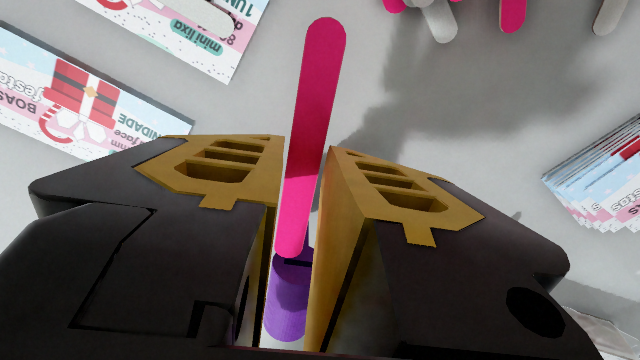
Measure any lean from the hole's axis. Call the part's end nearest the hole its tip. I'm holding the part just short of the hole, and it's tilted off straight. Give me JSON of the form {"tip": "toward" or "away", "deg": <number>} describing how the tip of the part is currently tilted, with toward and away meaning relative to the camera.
{"tip": "toward", "deg": 2}

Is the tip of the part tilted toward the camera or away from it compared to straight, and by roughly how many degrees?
Toward the camera, 2°

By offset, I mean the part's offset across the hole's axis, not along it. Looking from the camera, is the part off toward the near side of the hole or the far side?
Near side

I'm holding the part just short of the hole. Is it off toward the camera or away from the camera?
It's off toward the camera.

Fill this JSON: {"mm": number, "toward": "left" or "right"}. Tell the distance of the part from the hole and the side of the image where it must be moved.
{"mm": 5.2, "toward": "right"}

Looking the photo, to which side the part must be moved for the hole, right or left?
Right

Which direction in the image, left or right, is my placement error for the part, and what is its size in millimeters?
Left, 5.2 mm
